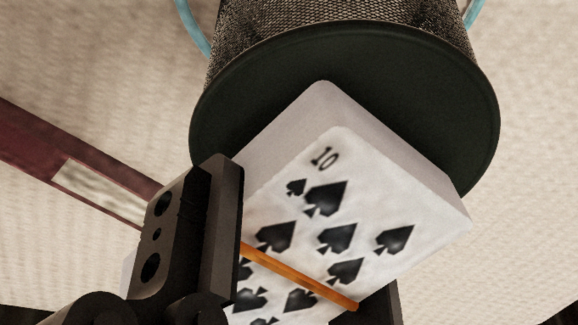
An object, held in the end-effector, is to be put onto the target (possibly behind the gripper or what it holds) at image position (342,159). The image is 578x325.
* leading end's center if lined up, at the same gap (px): (345,184)
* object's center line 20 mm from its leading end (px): (292,277)

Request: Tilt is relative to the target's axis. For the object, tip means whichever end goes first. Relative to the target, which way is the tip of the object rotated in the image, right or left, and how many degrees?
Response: Left, 8 degrees

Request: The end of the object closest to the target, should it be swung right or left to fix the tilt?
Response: It should be swung right.
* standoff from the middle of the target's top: 9.3 mm
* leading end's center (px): (282,221)

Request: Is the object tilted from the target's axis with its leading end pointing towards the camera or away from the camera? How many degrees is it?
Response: away, 6°

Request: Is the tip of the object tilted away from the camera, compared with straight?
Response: Yes
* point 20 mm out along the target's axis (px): (348,217)
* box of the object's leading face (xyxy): [115, 66, 454, 318]

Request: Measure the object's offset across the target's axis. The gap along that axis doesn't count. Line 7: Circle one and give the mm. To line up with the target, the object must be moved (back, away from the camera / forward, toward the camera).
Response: Forward, toward the camera, 15.5 mm
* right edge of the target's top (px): (497,153)
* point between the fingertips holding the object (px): (292,235)
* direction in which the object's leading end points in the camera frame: [-0.14, -0.68, 0.72]
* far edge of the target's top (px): (340,244)
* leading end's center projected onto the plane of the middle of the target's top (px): (283,196)
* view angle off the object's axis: 48°
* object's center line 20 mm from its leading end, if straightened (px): (282,282)
